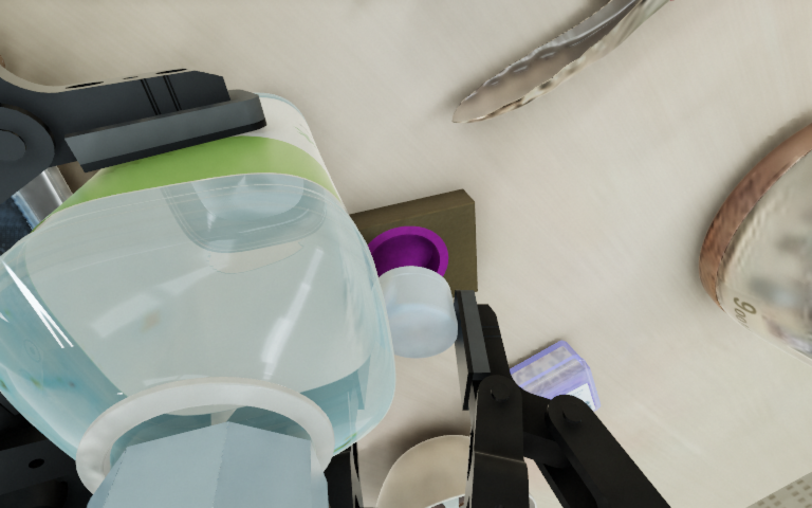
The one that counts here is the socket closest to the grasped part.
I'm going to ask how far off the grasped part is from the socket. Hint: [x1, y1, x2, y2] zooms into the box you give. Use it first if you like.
[290, 160, 510, 380]
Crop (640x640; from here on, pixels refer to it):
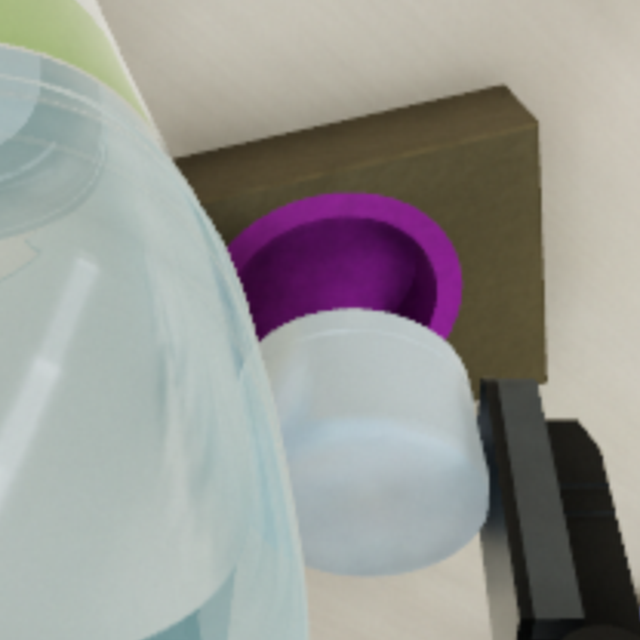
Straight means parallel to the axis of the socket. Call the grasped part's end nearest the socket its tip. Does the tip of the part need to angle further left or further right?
Further left
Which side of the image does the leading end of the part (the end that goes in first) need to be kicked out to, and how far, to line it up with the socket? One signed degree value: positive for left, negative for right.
15.3°
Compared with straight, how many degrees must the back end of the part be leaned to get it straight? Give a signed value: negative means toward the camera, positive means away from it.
-3.4°
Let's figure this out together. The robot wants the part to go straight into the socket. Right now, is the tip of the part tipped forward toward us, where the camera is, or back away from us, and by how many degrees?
Forward toward us, 3.4 degrees.
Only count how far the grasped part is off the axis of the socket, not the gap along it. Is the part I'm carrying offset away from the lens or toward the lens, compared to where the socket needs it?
It's offset toward the lens.
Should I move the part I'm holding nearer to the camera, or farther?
I should move it farther.
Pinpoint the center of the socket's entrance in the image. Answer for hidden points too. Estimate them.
(333, 309)
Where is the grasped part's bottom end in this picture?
(353, 393)
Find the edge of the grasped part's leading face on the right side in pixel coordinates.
(467, 372)
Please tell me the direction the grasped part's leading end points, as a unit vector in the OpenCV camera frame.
[0.02, -0.65, 0.76]
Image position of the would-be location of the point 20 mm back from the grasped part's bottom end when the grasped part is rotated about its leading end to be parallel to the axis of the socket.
(391, 492)
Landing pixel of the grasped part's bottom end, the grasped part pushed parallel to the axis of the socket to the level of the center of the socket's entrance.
(311, 282)
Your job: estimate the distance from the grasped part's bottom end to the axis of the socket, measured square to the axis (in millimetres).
7 mm
